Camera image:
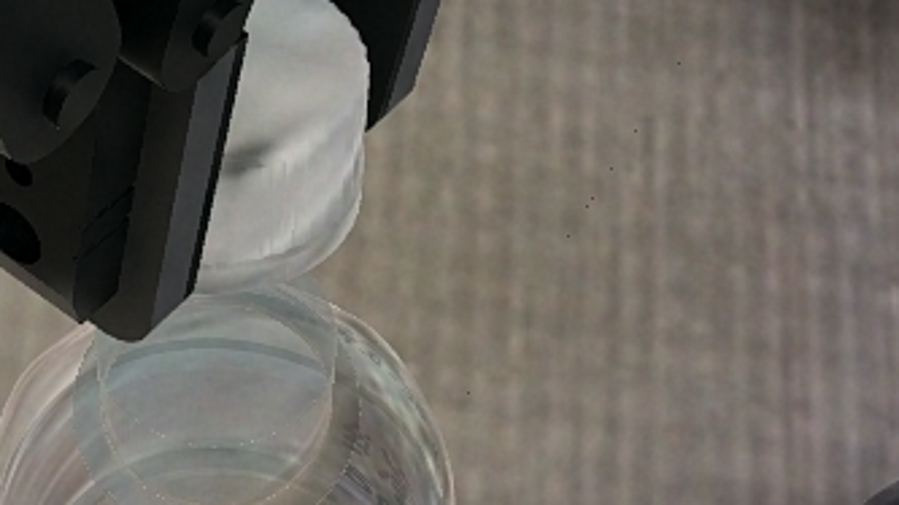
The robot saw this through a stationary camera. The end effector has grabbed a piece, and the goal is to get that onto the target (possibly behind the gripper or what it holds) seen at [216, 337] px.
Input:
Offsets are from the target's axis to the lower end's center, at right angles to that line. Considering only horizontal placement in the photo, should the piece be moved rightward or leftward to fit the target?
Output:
It should be moved rightward.

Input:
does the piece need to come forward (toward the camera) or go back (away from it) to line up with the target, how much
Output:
forward, 8 mm

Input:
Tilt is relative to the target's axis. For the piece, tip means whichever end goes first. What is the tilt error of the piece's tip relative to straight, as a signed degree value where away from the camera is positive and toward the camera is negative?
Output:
-15°

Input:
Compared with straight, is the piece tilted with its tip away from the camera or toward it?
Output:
It's tilted with its tip toward the camera.

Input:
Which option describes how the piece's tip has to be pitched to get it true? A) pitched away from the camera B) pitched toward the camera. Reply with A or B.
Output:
A
